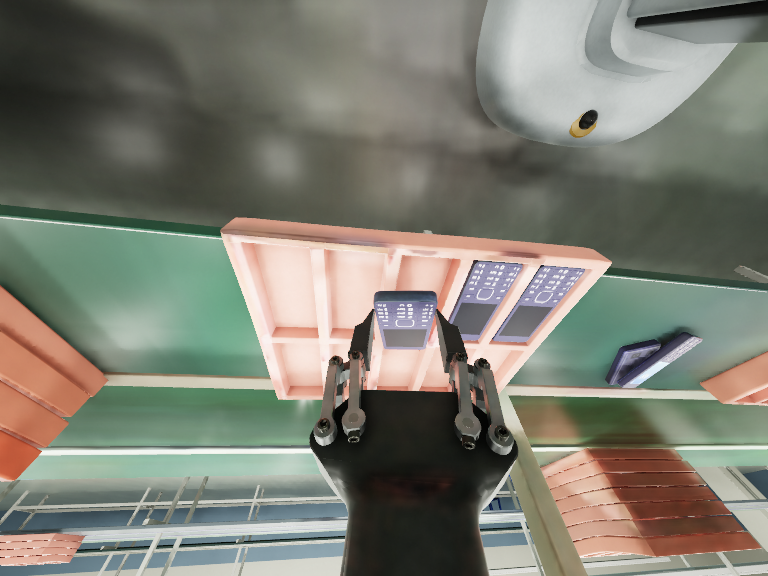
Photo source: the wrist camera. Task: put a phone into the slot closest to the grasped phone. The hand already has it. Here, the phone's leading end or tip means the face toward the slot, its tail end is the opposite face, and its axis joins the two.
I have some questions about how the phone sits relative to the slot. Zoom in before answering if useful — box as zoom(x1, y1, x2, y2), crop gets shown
zoom(310, 210, 520, 420)
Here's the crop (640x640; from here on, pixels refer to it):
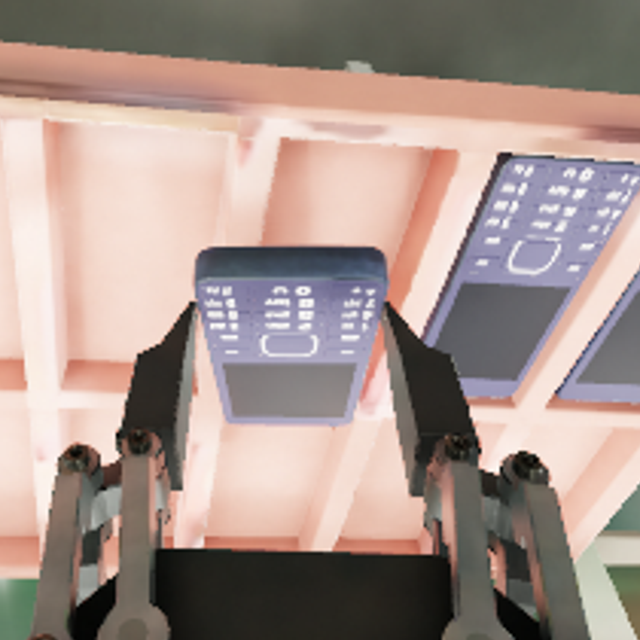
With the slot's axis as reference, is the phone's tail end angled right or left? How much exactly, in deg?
8° left
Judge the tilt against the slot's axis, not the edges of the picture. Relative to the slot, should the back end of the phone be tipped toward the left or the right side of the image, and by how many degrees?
Toward the right side, 8 degrees
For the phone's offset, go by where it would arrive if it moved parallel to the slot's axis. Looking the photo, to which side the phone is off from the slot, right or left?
Left
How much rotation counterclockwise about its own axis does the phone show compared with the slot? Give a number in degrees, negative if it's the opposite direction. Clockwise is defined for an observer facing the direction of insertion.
11
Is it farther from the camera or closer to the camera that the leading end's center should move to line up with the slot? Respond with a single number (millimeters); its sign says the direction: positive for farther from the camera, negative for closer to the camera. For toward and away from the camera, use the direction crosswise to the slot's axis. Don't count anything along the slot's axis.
6
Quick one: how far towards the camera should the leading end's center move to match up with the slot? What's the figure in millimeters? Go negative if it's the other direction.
-6
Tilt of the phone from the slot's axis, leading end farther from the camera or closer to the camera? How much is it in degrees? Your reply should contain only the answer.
17° closer
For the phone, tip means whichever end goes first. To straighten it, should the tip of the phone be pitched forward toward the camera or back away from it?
The tip should be pitched back away from the camera.
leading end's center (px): (288, 335)
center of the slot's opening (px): (327, 293)
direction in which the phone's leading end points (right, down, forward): [0.03, -0.85, 0.53]
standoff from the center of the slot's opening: 23 mm
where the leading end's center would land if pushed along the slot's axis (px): (281, 290)
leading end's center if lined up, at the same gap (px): (337, 337)
